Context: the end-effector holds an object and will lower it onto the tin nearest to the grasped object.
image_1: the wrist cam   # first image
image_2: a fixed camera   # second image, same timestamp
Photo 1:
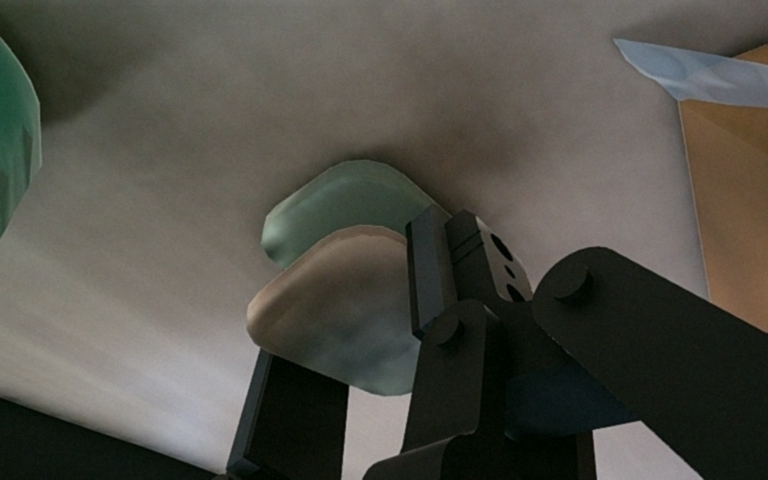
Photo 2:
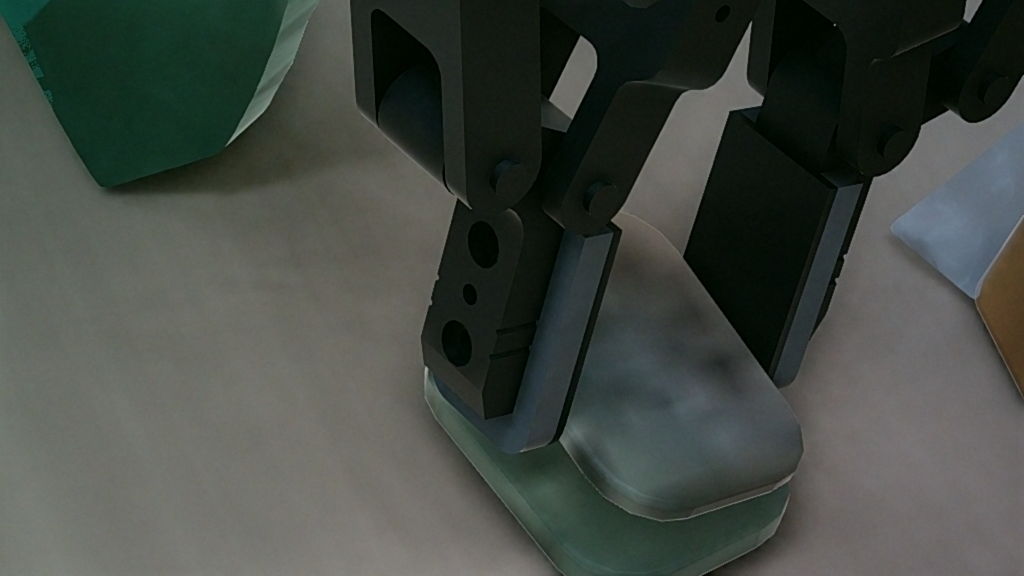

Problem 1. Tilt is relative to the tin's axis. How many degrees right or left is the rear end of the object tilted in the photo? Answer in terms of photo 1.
14.1° right.
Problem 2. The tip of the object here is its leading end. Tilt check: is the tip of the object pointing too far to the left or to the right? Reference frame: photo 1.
left
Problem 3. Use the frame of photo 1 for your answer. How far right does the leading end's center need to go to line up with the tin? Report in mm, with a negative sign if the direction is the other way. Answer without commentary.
0.0
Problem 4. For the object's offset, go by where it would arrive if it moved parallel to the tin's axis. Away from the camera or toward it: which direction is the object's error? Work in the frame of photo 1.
Away from the camera.
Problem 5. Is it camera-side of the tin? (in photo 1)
No.
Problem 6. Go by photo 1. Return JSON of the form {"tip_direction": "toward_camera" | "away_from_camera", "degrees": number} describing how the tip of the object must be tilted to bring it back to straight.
{"tip_direction": "toward_camera", "degrees": 5.8}
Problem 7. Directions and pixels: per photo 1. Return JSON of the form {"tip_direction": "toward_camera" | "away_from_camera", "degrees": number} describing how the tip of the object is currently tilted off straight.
{"tip_direction": "away_from_camera", "degrees": 5.8}
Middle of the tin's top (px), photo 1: [383, 267]
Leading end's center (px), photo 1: [379, 315]
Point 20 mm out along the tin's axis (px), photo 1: [377, 341]
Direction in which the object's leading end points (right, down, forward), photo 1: [-0.19, -0.67, 0.72]
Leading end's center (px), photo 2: [625, 366]
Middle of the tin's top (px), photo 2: [610, 421]
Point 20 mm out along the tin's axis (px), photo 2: [634, 330]
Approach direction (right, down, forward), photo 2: [-0.15, 0.67, 0.73]
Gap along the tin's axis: 13.0 mm
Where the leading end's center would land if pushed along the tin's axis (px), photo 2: [610, 424]
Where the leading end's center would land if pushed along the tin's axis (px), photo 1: [383, 269]
